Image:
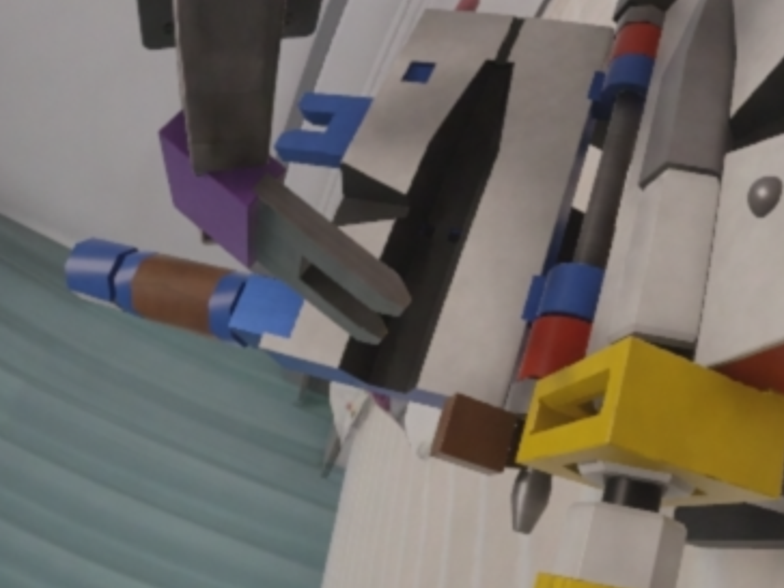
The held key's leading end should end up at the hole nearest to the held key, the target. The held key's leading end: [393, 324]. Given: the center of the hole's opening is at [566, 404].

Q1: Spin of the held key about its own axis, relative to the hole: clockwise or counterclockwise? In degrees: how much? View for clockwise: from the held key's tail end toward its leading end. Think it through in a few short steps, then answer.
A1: Across its leading end, its midline runs from [387, 331] to [398, 317]
Matched to the hole, that would run from [387, 331] to [398, 317]
So it's rolled about 0°
=> 0 degrees
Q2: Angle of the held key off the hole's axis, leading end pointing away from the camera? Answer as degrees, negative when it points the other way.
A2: -4
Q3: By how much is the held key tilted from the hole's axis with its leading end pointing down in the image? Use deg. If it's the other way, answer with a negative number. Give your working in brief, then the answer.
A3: Leading end at [393, 324]
30 mm back along its center line: [239, 202]
If it were straight, that would be at [208, 247]
The difference has a component of 54.6 px up in the image
At about 6.81 px/mm, that's 54.6 / 6.81 = 8.0 mm
Its tail end leans asin(8.0 / 30) = 15° that way, so its leading end points down in the image
=> 15
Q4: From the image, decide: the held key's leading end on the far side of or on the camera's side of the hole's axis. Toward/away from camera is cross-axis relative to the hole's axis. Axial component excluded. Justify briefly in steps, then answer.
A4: Leading end at [393, 324], hole at [566, 404]
Gap along the axis ≈ 27.5 mm
Pushed straight in, it lands at [556, 388]
Its miss has a component of 14.5 px away from the camera
Scale that way ≈ 2.29 px/mm
Offset = 14.5 / 2.29 = 6.3 mm
=> Far side
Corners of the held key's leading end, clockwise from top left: [415, 294], [375, 348], [384, 335], [403, 310]
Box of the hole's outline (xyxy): [529, 368, 610, 434]
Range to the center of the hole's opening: 9.7 cm
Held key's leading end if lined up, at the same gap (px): [391, 338]
